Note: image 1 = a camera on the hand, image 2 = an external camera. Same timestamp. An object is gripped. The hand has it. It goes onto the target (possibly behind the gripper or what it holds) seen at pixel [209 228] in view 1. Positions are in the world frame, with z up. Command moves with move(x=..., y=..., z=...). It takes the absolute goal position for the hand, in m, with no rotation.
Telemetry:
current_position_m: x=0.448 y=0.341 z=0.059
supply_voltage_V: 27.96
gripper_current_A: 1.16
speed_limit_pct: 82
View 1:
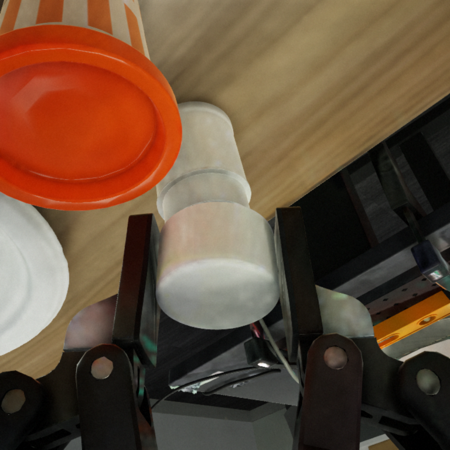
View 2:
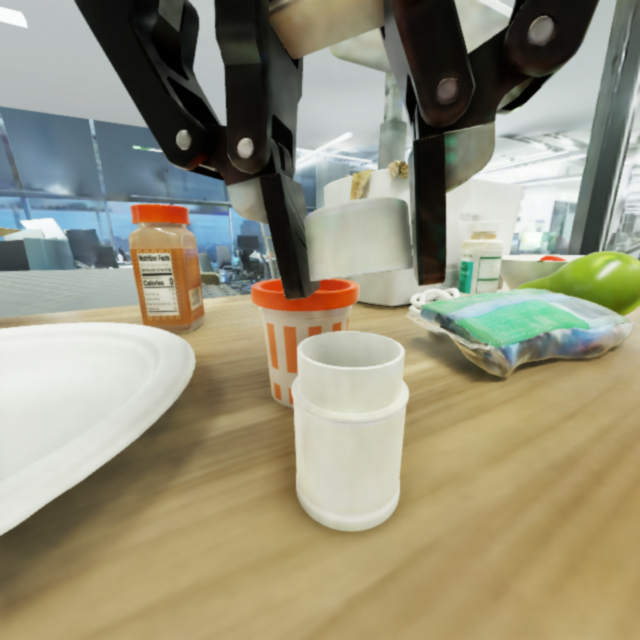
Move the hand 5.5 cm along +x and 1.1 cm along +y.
move(x=0.503, y=0.352, z=0.059)
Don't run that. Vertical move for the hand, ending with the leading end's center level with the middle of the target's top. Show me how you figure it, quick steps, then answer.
Now at x=0.448 y=0.341 z=0.059
Move by x=0.000 y=0.000 z=-0.018
x: 0.448 + 0.000 = 0.448
y: 0.341 + 0.000 = 0.341
z: 0.059 - 0.018 = 0.041
=> move(x=0.448, y=0.341, z=0.041)
